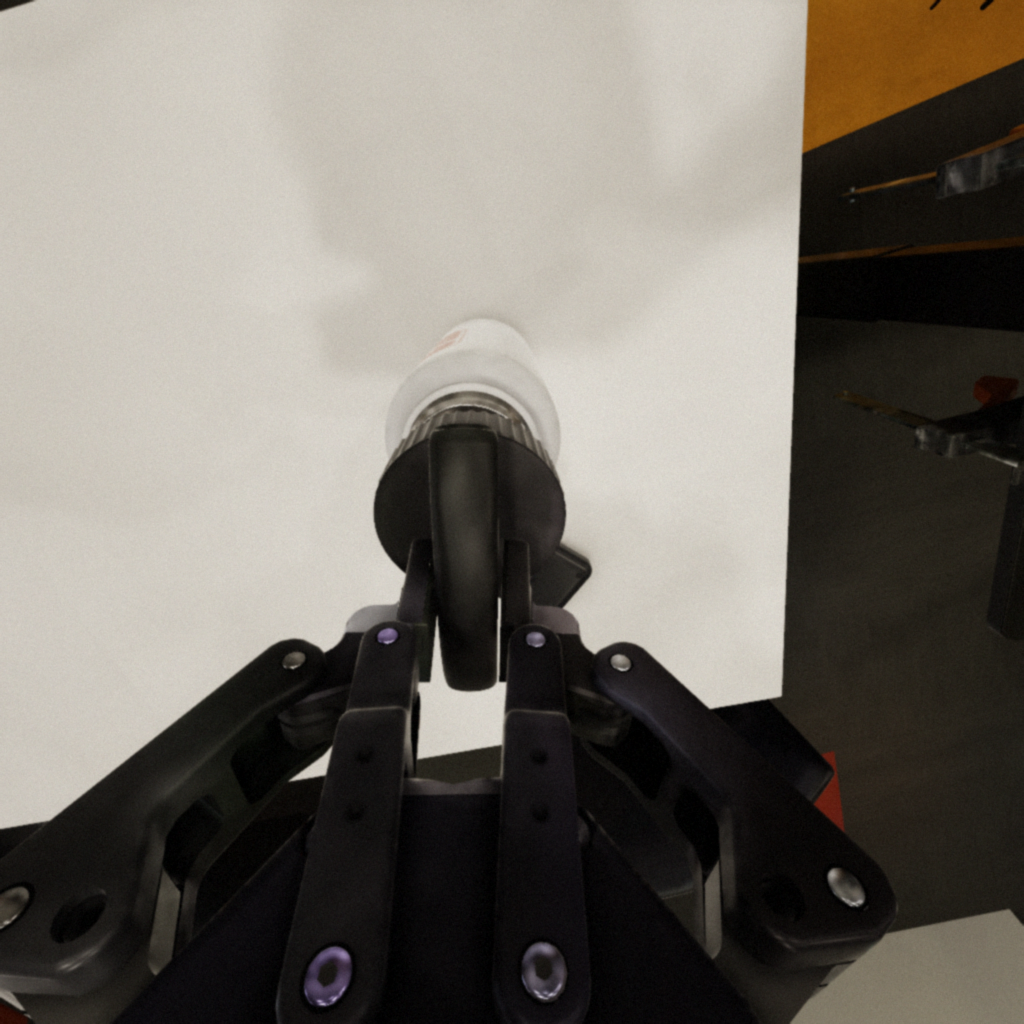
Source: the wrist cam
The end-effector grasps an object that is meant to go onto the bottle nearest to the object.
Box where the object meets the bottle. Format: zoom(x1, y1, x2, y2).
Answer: zoom(300, 320, 640, 660)
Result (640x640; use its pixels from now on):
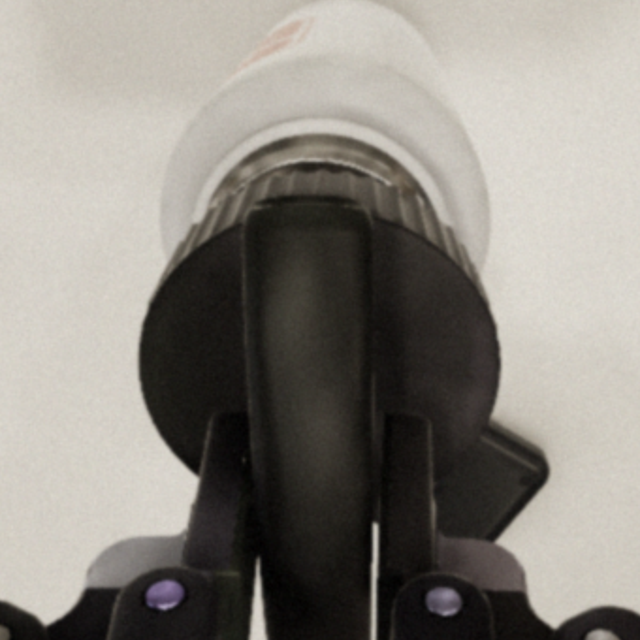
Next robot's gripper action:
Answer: Swing the object's rear end 2 deg left and 4 deg toward the camera, pivoting on its leading end. Move the object 3 mm left. Then push it straight on.
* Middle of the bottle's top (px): (318, 276)
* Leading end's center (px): (324, 324)
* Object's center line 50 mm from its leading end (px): (317, 469)
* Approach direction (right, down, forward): [-0.02, -0.44, 0.90]
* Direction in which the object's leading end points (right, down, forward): [-0.05, -0.51, 0.86]
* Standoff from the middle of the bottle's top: 27 mm
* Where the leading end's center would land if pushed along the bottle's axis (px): (329, 278)
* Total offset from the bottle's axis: 3 mm
